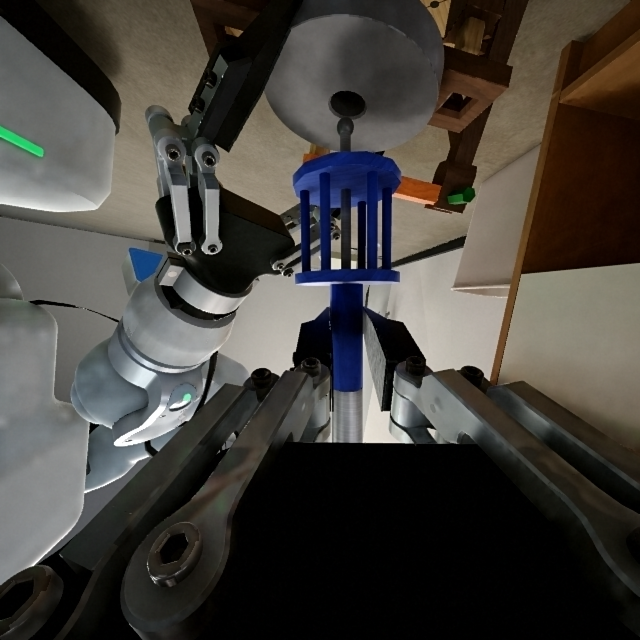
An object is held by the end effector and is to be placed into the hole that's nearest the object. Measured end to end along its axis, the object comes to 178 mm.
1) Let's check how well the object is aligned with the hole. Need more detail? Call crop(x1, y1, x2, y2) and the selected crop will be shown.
crop(270, 60, 420, 210)
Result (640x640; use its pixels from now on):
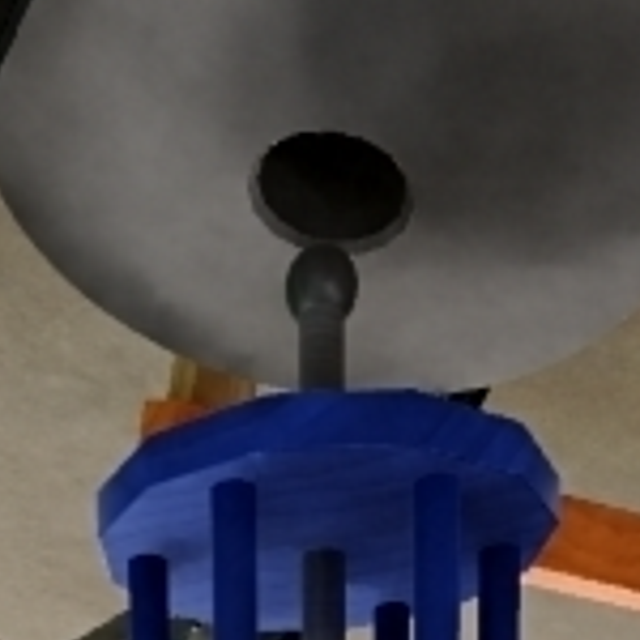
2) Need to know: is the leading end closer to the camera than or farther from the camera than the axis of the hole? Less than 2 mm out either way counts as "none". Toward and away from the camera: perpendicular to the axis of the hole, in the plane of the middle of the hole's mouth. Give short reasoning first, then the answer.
Leading end at (321, 248), hole at (330, 197)
Gap along the axis ≈ 8.2 mm
Pushed straight in, it lands at (333, 169)
Its miss has a component of 28.7 px closer to the camera
Scale that way ≈ 6.83 px/mm
Offset = 28.7 / 6.83 = 4.2 mm
Answer: closer
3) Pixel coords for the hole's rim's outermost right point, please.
(407, 211)
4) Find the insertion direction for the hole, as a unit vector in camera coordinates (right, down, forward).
[0.16, -0.98, -0.09]
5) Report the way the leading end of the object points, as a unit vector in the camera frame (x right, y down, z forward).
[-0.02, -1.00, -0.10]
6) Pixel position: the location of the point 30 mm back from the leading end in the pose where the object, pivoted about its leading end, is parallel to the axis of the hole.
(276, 533)
